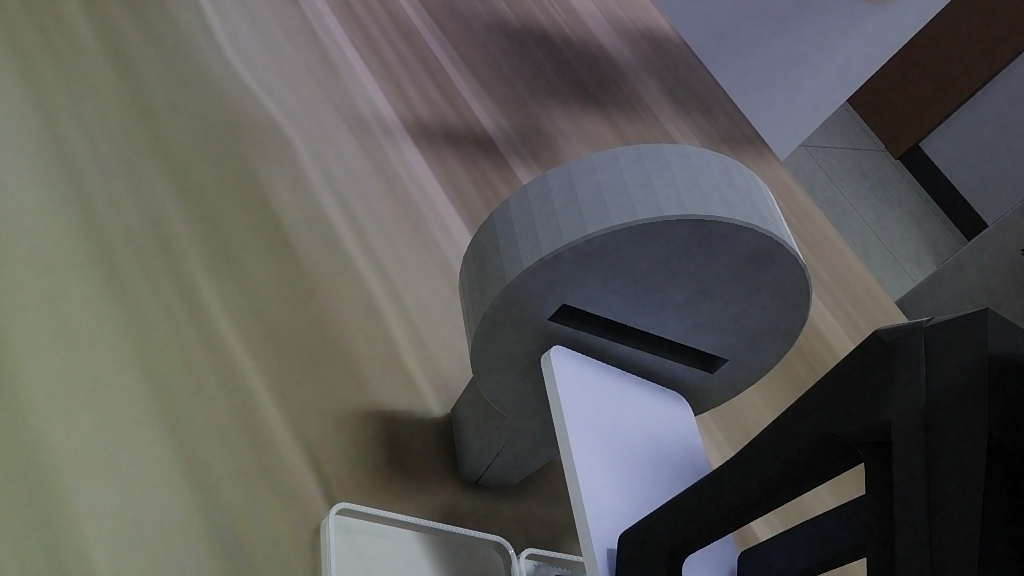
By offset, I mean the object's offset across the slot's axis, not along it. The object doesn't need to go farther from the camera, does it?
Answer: No, it doesn't.

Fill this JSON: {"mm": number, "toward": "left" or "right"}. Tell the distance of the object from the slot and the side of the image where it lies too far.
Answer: {"mm": 8.4, "toward": "left"}

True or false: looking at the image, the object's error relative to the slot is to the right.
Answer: False

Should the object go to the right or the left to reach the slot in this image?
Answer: The right

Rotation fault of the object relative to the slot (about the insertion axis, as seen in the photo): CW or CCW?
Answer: CW

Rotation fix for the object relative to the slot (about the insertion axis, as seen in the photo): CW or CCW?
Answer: CCW

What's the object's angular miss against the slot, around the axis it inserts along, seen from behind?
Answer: 6 degrees clockwise

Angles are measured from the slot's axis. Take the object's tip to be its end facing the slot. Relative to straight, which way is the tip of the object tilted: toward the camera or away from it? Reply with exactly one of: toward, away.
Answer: toward
